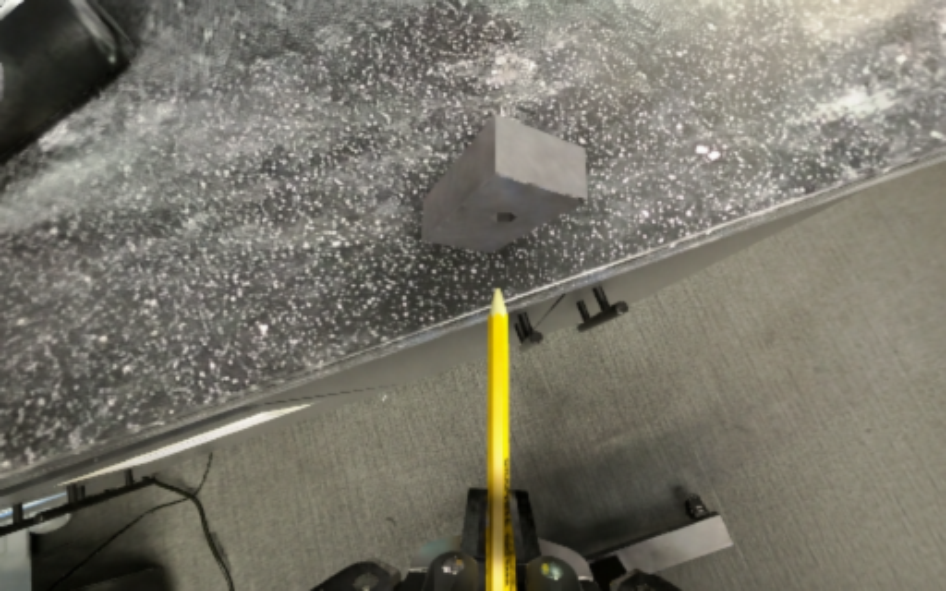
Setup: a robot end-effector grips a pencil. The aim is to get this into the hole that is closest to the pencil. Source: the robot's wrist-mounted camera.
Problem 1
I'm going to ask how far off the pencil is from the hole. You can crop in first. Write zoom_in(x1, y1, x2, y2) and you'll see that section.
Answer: zoom_in(400, 170, 630, 400)
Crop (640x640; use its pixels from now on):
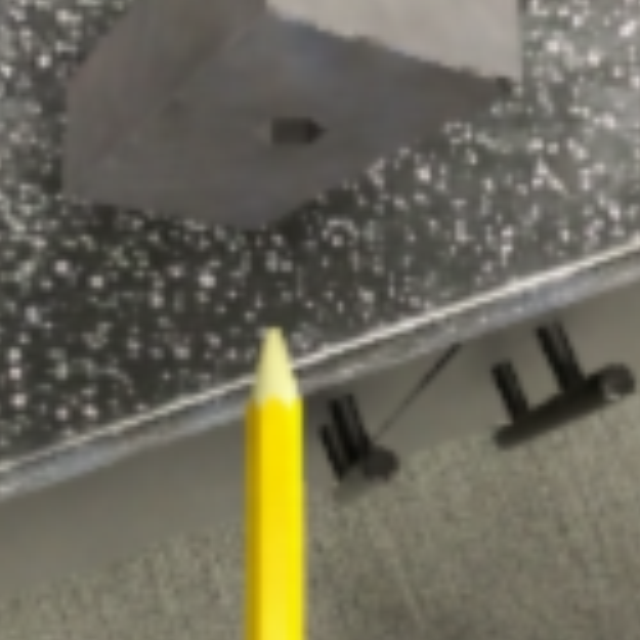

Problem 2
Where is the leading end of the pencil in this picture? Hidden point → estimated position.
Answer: [274, 326]

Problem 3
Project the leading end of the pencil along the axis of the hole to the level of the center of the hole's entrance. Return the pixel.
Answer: [273, 120]

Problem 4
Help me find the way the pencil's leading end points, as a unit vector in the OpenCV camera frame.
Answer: [0.01, -0.99, 0.16]

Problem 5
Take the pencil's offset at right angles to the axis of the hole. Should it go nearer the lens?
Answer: No

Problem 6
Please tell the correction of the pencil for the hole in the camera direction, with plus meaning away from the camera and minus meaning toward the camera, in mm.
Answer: +4.1 mm

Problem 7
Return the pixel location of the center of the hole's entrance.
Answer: [289, 132]

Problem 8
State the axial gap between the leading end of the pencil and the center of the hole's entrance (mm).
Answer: 30.5 mm

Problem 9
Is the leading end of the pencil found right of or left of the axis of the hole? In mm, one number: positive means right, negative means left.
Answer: -2.3

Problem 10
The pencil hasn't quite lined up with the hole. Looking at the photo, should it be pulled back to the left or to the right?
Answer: It should be pulled back to the right.
